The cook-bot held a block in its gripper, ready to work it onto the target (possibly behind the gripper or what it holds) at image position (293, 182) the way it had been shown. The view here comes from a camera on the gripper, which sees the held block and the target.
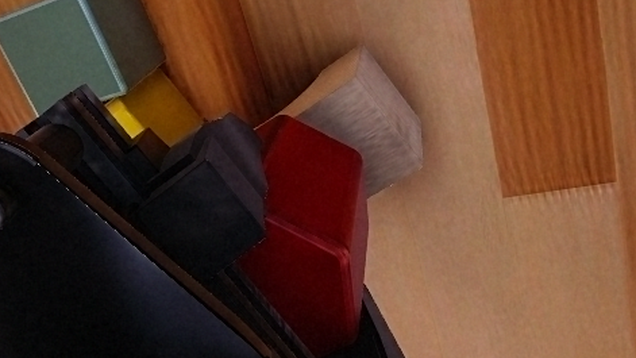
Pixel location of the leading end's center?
[290, 191]
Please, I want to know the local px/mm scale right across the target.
3.8
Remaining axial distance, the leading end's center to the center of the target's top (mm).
8 mm
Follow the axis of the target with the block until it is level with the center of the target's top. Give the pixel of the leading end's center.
[295, 176]
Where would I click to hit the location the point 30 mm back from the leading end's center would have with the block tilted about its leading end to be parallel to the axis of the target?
[264, 265]
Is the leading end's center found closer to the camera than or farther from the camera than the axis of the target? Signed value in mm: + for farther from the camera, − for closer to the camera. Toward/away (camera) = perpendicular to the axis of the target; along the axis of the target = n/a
-2
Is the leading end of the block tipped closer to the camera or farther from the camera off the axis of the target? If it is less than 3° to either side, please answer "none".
none
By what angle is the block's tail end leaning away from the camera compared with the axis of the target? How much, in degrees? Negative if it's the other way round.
-1
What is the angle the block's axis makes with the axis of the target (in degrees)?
1°
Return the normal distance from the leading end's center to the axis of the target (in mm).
2 mm
